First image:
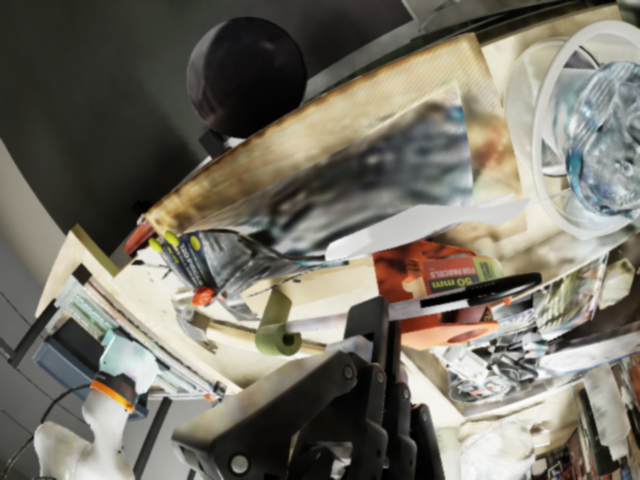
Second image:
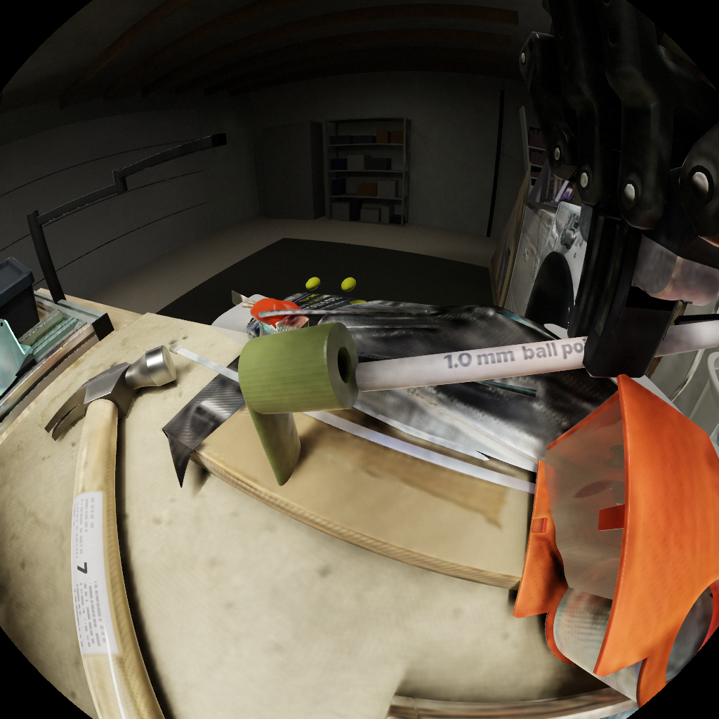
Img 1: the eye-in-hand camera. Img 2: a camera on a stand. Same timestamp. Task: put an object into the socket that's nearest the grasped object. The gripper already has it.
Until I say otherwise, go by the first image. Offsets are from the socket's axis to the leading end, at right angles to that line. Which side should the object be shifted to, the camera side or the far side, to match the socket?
The camera side, 1.4 mm.
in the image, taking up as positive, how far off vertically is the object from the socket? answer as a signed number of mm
+8.5 mm
